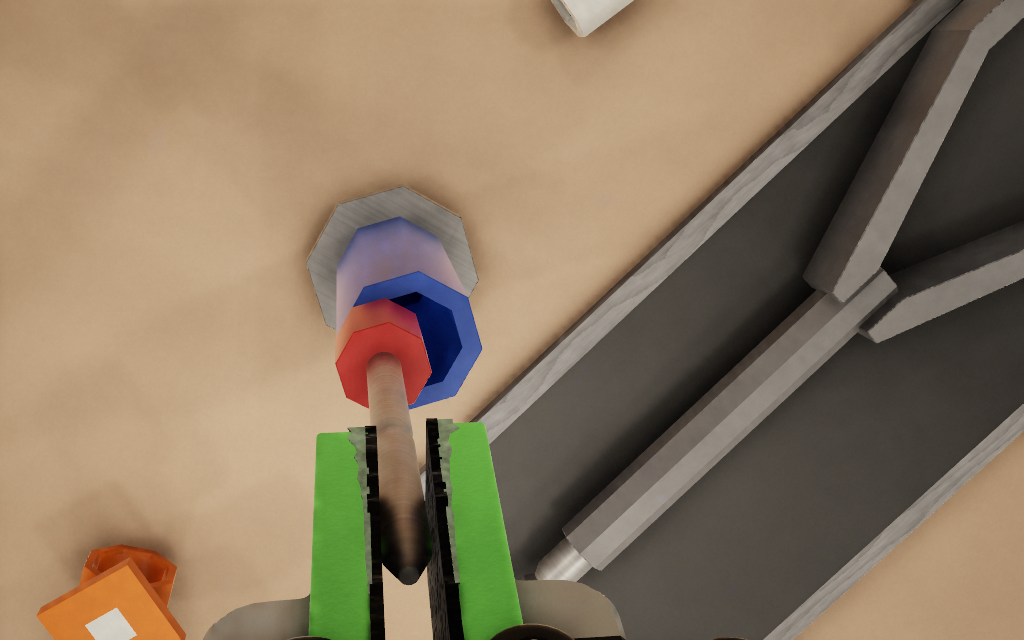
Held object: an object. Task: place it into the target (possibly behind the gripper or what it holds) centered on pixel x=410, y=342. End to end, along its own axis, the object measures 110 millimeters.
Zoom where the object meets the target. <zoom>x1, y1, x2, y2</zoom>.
<zoom>220, 220, 550, 550</zoom>
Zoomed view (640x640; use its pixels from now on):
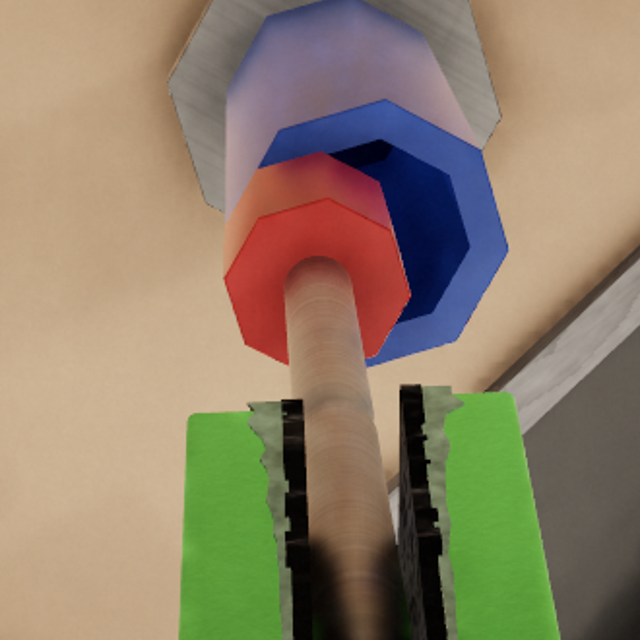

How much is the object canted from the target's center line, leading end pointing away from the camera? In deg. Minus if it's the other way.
-0.4

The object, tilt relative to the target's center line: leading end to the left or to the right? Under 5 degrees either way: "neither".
neither

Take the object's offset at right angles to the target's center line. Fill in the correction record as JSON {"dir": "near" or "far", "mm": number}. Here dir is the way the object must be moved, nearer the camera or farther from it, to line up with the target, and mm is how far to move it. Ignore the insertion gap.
{"dir": "far", "mm": 2.0}

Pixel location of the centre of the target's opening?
(369, 238)

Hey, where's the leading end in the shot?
(311, 234)

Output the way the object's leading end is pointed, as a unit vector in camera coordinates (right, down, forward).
[-0.14, -0.25, 0.96]

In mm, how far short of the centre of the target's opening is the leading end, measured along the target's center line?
1.0 mm

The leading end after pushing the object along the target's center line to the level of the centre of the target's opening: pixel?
(311, 231)

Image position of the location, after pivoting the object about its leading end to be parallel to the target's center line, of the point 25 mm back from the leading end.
(320, 297)
